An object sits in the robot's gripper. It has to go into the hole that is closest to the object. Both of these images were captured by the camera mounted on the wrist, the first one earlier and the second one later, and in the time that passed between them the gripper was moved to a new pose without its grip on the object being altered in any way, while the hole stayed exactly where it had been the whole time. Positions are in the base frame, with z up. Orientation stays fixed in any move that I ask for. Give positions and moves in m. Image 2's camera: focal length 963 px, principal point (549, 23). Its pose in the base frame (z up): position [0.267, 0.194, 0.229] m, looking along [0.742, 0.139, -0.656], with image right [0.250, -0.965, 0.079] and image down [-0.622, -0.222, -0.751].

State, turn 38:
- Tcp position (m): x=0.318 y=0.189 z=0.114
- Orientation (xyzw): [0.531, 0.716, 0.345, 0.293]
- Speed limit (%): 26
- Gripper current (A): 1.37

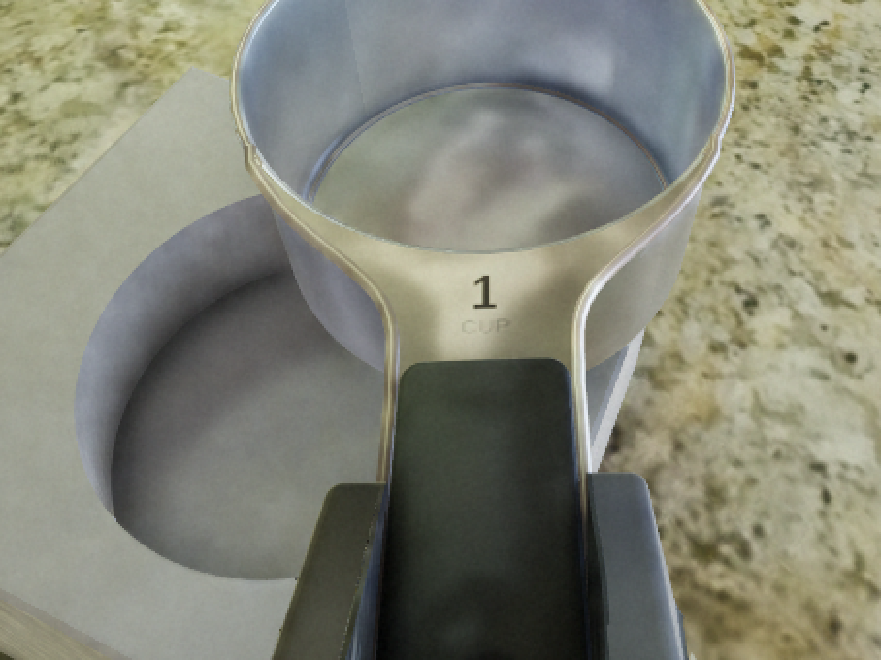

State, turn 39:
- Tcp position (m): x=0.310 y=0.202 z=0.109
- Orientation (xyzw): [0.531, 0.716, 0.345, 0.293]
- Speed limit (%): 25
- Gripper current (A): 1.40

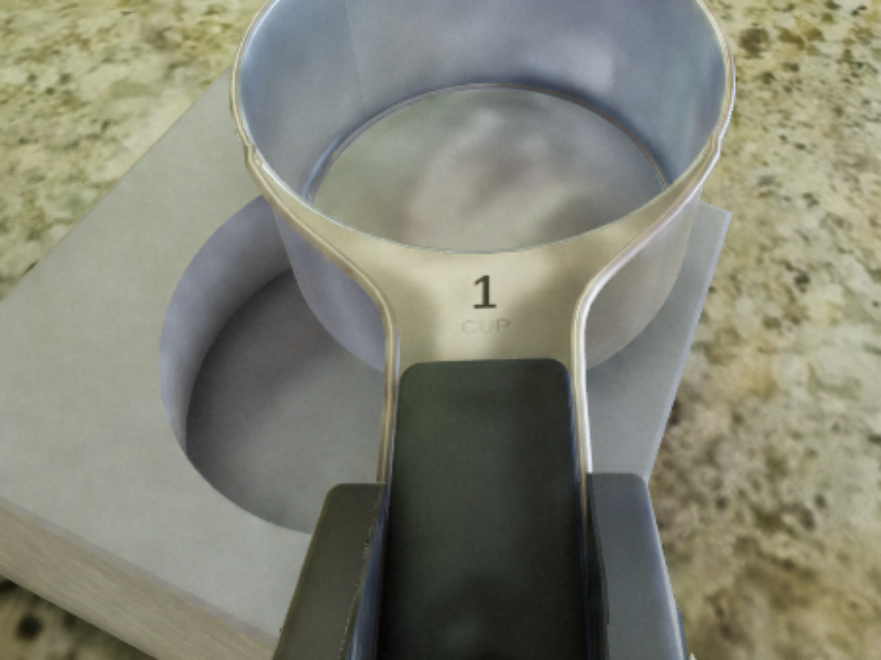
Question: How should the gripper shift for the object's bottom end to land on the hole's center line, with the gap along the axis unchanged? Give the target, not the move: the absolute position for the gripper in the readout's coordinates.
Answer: x=0.289 y=0.218 z=0.109
